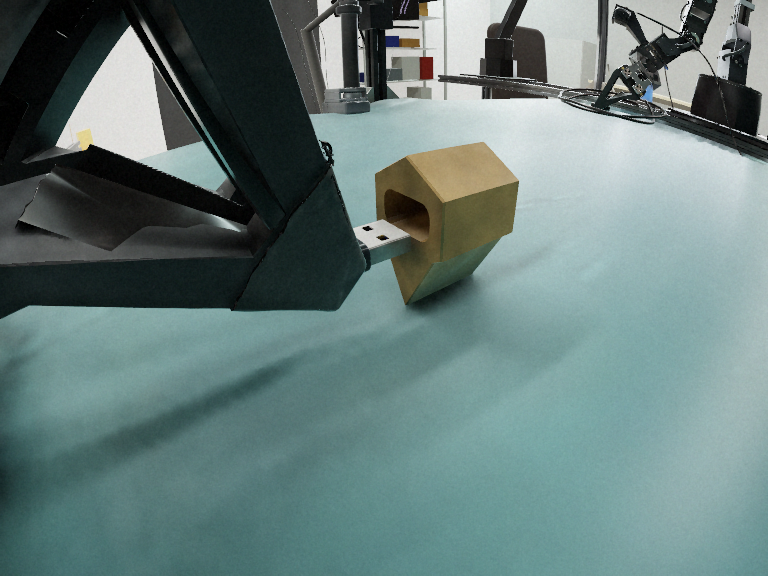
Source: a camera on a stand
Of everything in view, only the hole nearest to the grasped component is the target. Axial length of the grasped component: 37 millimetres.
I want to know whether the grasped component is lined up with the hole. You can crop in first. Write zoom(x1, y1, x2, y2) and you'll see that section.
zoom(320, 150, 470, 300)
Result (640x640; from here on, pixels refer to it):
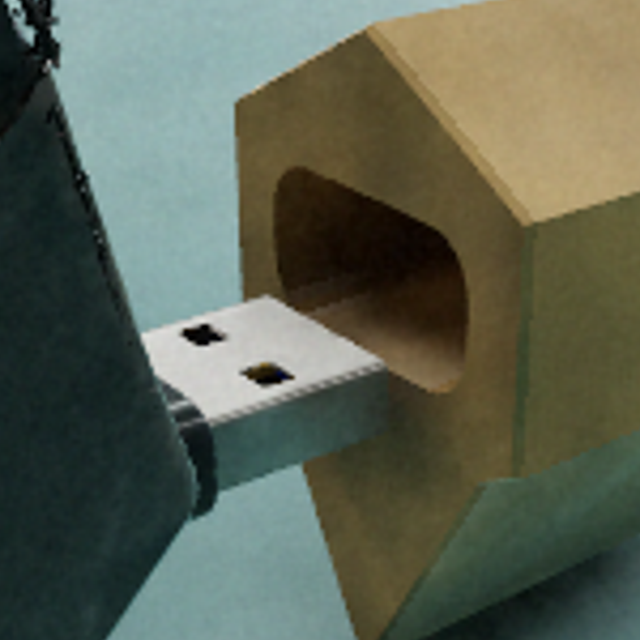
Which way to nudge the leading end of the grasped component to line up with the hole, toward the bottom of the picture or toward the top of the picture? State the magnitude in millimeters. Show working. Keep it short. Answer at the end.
Leading end at (322, 361), hole at (364, 277)
Gap along the axis ≈ 1.6 mm
Pushed straight in, it lands at (344, 354)
Its miss has a component of 66.0 px toward the bottom of the picture
Scale that way ≈ 17.61 px/mm
Offset = 66.0 / 17.61 = 3.7 mm
=> 3.7 mm up
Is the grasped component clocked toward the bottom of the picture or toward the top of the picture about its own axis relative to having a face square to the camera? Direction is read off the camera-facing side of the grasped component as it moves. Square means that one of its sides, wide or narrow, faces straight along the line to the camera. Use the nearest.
down
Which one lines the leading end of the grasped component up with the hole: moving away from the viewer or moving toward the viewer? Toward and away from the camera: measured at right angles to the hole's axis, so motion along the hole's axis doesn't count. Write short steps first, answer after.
Leading end at (322, 361), hole at (364, 277)
Gap along the axis ≈ 1.6 mm
Pushed straight in, it lands at (344, 354)
Its miss has a component of 43.7 px away from the viewer
Scale that way ≈ 9.82 px/mm
Offset = 43.7 / 9.82 = 4.5 mm
=> toward
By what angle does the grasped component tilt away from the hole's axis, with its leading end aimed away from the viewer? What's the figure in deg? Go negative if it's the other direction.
0
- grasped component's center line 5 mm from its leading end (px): (250, 385)
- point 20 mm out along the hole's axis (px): (47, 382)
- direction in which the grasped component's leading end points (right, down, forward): [0.82, -0.33, 0.47]
